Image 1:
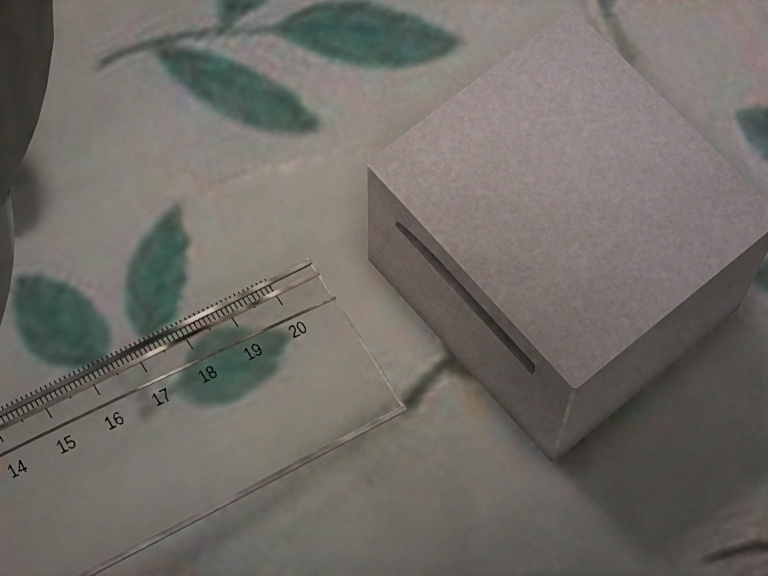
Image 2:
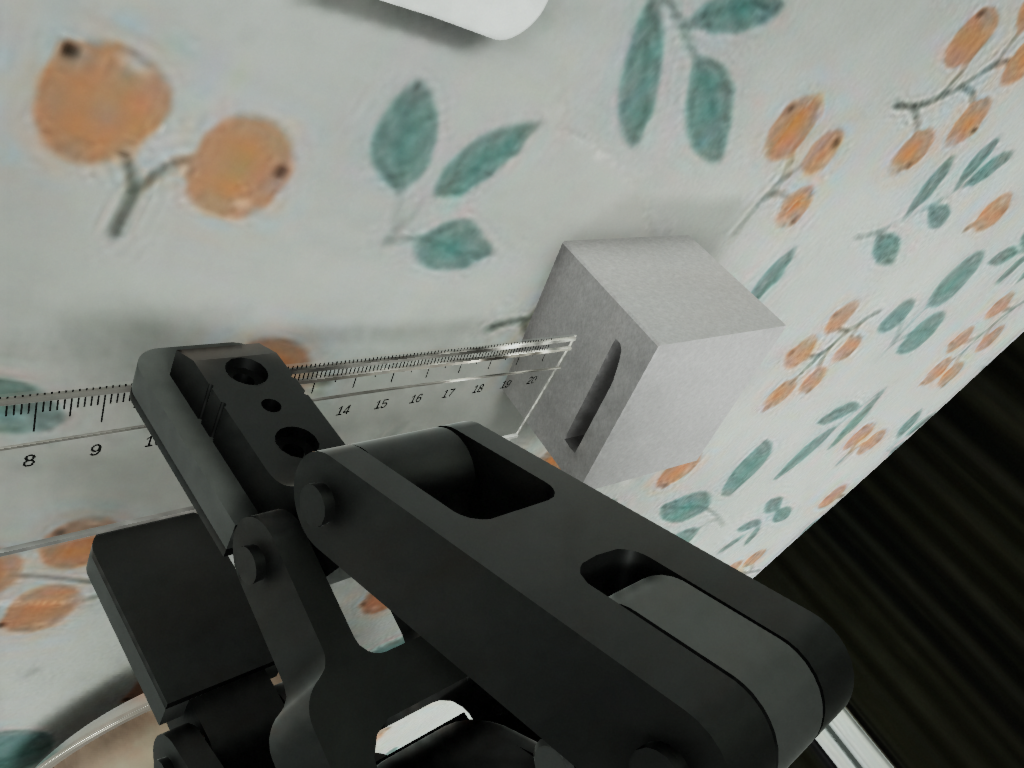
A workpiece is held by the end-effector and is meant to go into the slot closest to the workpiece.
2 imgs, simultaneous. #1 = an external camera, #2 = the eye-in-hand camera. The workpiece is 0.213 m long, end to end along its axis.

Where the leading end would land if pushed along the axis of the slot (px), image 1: [439, 269]
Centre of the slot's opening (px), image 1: [464, 294]

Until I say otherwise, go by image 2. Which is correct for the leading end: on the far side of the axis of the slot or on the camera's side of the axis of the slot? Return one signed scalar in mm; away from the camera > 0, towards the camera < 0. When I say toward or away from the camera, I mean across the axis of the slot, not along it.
-5.1

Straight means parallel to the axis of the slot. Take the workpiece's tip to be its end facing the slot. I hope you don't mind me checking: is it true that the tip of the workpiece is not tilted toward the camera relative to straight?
Yes

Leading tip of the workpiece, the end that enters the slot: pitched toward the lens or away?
Away
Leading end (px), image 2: [545, 388]
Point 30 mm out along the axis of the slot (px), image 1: [346, 387]

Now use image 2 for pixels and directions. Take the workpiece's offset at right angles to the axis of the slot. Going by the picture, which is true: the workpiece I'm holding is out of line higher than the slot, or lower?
higher
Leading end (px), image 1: [358, 331]
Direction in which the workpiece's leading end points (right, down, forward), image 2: [0.68, -0.11, 0.72]
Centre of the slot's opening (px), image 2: [594, 398]
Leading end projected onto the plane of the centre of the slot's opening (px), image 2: [602, 378]
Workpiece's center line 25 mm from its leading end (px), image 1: [246, 388]
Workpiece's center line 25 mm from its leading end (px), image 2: [481, 400]
